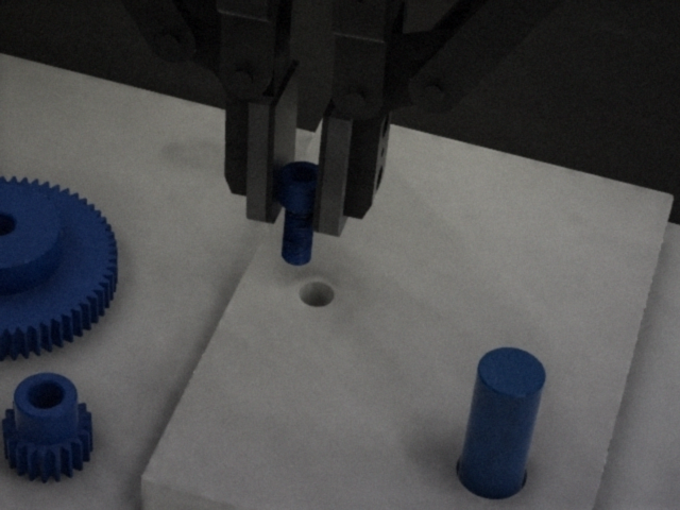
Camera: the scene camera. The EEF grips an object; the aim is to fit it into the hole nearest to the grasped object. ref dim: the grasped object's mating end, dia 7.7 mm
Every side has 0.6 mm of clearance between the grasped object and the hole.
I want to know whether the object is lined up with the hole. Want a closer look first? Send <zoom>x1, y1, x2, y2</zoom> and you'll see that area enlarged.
<zoom>200, 110, 420, 330</zoom>
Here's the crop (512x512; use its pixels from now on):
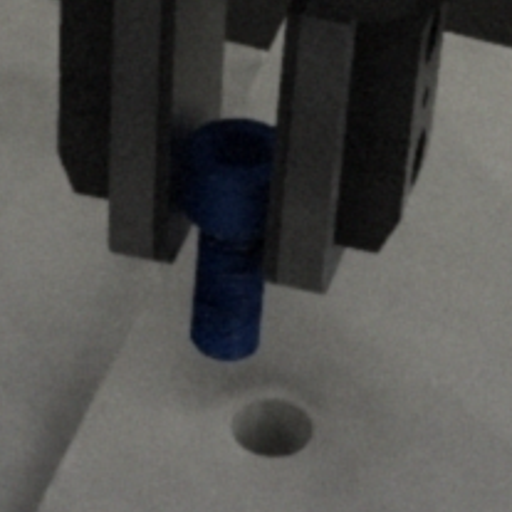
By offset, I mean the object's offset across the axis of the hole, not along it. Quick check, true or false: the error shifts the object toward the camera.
False
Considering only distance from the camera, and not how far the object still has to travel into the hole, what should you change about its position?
Move it closer to the camera
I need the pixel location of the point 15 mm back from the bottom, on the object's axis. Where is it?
(233, 233)
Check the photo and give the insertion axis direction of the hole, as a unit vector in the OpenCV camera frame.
[-0.07, 0.72, 0.69]
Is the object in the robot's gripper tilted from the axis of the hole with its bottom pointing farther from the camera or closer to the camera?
Closer
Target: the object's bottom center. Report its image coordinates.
(224, 340)
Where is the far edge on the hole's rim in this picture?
(274, 398)
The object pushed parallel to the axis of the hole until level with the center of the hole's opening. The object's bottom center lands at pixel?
(219, 403)
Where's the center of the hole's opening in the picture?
(272, 426)
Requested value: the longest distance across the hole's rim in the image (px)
80
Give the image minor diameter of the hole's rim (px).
56
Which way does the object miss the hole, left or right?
left
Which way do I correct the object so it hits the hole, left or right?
right
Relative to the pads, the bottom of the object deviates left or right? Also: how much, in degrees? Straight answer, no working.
1.2° left
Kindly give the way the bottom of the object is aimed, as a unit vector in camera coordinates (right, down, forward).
[-0.09, 0.78, 0.63]
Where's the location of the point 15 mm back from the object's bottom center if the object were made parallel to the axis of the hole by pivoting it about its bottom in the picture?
(231, 241)
